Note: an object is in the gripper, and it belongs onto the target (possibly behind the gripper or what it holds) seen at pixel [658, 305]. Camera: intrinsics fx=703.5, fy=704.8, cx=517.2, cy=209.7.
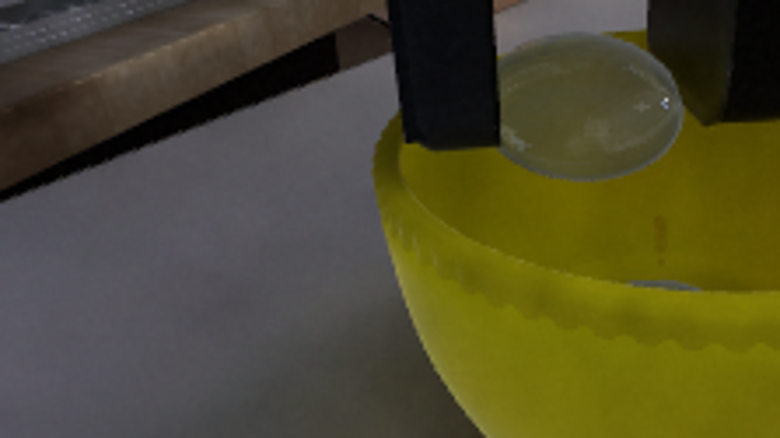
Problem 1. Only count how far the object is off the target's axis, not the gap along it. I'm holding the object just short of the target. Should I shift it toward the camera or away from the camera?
I should shift it away from the camera.
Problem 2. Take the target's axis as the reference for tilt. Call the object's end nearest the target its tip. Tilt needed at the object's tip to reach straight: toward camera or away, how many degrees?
Toward, 10°
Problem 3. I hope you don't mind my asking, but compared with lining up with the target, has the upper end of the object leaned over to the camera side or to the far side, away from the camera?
Camera side
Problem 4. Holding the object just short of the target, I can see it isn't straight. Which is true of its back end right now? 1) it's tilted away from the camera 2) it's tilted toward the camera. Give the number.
2
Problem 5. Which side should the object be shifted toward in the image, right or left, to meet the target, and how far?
Right, 8.4 mm
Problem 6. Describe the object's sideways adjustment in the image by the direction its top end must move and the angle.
Left, 4°
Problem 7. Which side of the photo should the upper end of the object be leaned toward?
The left.
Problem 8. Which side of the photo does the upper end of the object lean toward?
The right.
